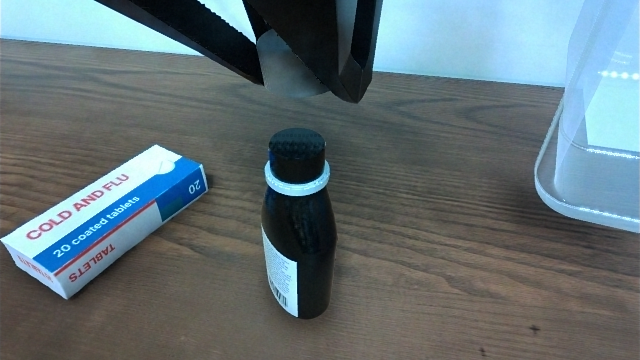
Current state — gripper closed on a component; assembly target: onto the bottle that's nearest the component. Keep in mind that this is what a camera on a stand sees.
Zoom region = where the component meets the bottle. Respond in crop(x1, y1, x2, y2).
crop(220, 30, 390, 200)
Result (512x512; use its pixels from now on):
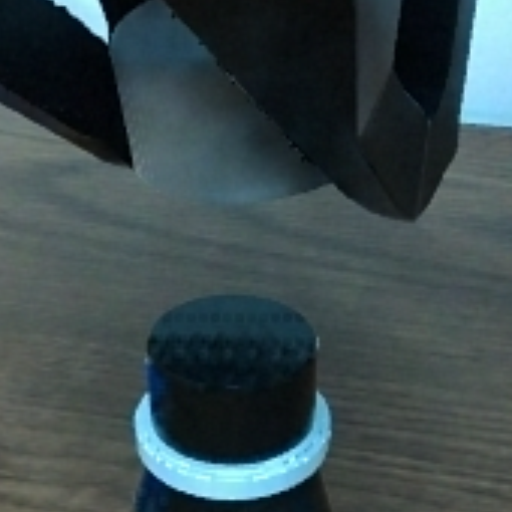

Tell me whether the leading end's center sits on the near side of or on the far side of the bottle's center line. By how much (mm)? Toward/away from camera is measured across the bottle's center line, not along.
near side, 5 mm

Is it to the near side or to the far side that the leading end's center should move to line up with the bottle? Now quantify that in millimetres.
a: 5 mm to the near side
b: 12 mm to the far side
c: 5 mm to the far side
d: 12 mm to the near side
c
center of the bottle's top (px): (232, 337)
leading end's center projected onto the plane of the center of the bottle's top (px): (256, 357)
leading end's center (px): (257, 143)
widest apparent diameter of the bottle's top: 175 px
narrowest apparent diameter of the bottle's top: 96 px
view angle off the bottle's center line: 57°

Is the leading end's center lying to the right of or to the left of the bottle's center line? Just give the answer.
right

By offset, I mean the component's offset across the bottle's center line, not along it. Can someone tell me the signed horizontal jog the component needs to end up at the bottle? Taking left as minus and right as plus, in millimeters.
-3 mm
